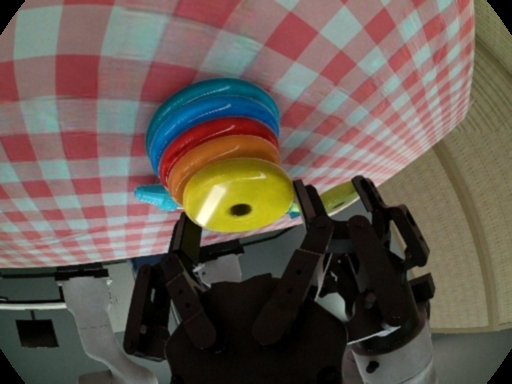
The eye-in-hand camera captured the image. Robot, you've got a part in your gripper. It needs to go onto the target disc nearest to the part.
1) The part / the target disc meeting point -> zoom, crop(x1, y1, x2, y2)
crop(90, 10, 340, 260)
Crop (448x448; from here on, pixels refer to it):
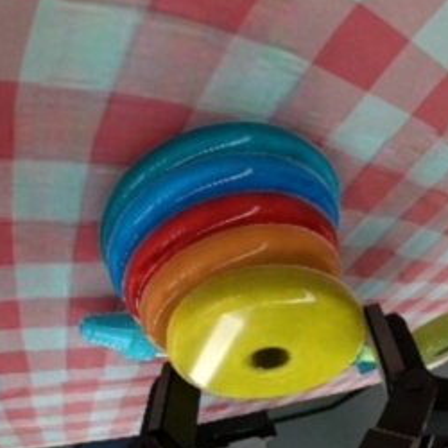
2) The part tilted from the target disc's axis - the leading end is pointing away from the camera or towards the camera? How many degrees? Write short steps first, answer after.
If it were straight, the part would be seen about 67° from end-on
It's seen about 55° from end-on
Its tail end leans 67 - 55 = 12° towards the camera, so its leading end points away from the camera
=> Away, 12°
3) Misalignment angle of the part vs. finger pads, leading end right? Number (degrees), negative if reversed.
0
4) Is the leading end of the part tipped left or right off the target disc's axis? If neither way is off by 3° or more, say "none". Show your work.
Leading end at (265, 328)
10 mm back along its center line: (268, 350)
If it were straight, that would be at (274, 351)
The difference has a component of 4.8 px left
At about 2.63 px/mm, that's 4.8 / 2.63 = 1.8 mm
Its tail end leans asin(1.8 / 10) = 10° that way, so its leading end points right
=> Right
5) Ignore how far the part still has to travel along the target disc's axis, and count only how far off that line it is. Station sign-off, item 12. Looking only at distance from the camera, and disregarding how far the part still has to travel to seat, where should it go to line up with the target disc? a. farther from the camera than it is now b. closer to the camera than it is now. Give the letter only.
a
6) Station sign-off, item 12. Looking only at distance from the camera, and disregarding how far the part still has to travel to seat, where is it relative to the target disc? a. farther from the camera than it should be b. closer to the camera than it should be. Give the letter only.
b
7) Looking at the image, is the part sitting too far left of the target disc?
No
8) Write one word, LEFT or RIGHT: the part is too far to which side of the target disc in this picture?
RIGHT
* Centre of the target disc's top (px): (247, 314)
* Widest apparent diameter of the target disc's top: 201 px
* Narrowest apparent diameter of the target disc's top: 92 px
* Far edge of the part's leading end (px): (276, 371)
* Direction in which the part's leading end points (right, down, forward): [-0.15, -0.81, 0.57]
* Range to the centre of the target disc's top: 15.5 cm
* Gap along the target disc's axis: 10.9 mm
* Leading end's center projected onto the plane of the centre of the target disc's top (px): (257, 305)
